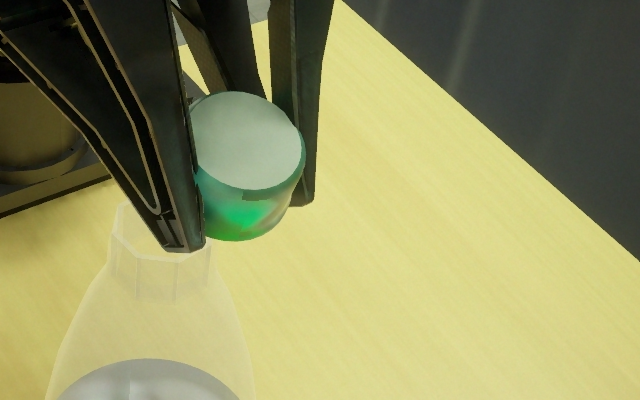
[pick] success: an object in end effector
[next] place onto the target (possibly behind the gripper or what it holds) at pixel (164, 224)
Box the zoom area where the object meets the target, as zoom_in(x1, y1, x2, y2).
zoom_in(110, 50, 460, 400)
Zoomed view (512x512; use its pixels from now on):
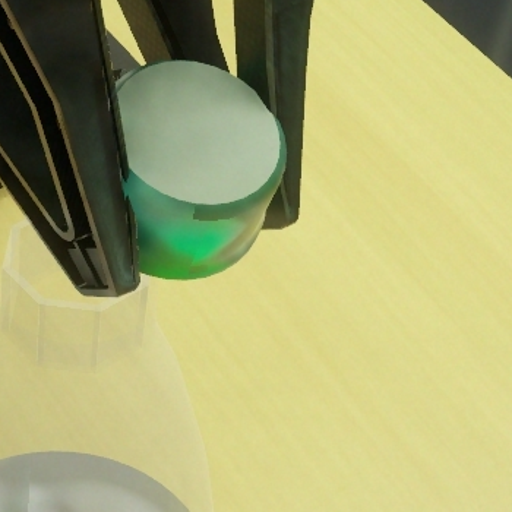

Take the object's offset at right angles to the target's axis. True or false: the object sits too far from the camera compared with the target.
True

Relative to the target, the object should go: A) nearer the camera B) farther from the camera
A

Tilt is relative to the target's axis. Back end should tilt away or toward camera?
away

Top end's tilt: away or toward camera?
toward

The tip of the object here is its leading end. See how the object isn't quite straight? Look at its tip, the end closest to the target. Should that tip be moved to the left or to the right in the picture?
Right

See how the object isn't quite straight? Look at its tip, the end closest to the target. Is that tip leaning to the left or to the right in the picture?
Left

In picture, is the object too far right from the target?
Yes

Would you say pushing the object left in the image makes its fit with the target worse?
No
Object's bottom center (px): (168, 195)
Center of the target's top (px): (80, 255)
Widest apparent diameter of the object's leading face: 196 px
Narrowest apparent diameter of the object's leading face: 158 px
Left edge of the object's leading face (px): (71, 178)
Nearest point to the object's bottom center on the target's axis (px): (81, 229)
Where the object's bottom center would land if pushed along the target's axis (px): (165, 220)
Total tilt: 15°
